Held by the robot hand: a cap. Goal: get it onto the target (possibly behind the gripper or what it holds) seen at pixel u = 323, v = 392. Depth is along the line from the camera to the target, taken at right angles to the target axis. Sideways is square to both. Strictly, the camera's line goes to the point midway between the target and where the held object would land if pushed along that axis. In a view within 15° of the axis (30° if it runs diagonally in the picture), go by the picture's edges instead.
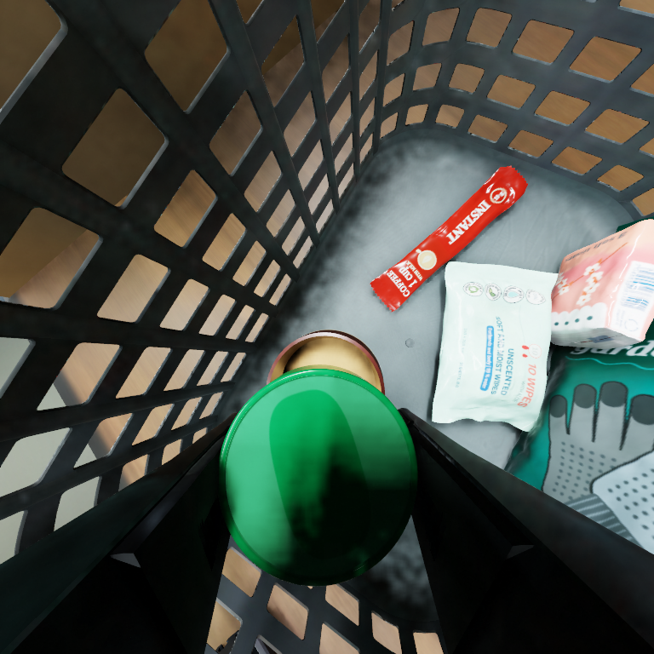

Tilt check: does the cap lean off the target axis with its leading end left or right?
Left

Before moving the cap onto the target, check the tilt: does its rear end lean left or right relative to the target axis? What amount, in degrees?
Right, 6 degrees

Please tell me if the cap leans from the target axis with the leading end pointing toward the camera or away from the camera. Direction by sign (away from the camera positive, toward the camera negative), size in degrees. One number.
3

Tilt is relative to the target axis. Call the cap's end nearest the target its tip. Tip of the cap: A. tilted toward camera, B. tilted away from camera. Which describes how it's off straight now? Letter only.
B

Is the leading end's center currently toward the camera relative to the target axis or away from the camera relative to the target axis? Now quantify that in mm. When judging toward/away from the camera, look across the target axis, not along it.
Away, 18 mm

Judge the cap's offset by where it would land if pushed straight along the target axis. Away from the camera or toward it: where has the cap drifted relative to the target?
Away from it

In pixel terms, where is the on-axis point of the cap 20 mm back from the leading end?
(319, 470)

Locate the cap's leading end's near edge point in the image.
(346, 369)

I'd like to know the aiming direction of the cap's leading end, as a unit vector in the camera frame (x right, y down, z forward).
[-0.03, 0.13, 0.99]

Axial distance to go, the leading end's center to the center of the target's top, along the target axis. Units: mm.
Unclear from nearly end-on: probably 9 to 21 mm. A look from the side would settle it.

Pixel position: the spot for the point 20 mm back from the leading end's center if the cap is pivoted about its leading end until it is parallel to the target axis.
(311, 471)

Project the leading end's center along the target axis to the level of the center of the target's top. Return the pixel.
(322, 433)
